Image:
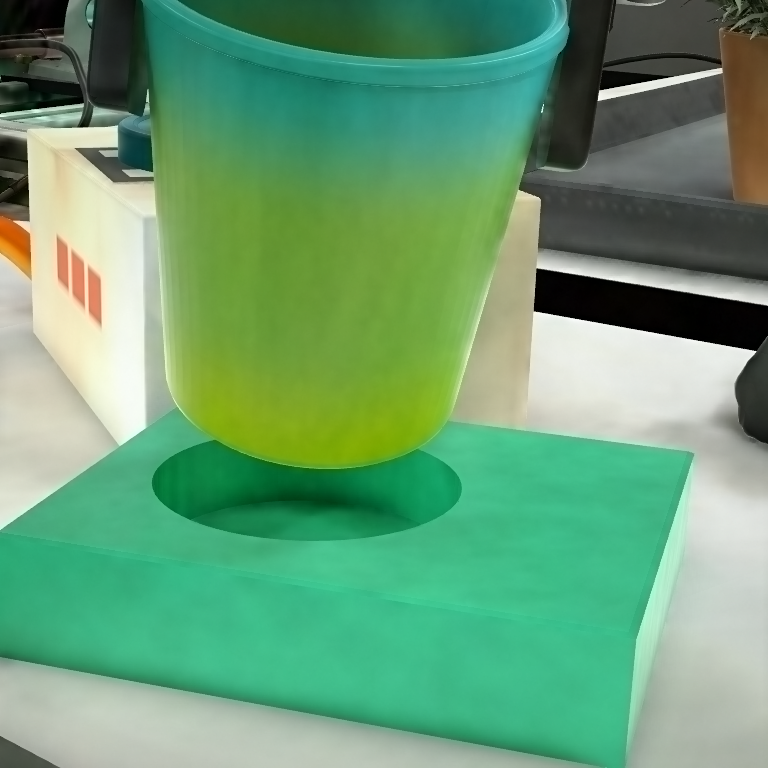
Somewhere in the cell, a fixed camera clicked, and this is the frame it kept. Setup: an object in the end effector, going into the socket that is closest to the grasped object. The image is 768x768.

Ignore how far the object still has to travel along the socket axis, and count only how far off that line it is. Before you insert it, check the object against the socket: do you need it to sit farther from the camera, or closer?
Farther
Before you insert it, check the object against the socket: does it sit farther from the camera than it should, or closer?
Closer
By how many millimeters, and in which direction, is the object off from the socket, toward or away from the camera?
7.4 mm toward the camera
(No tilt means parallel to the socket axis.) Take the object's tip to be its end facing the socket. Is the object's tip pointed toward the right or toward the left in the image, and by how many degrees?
Toward the left, 4°
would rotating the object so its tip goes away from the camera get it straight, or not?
no
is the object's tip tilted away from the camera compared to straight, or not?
yes
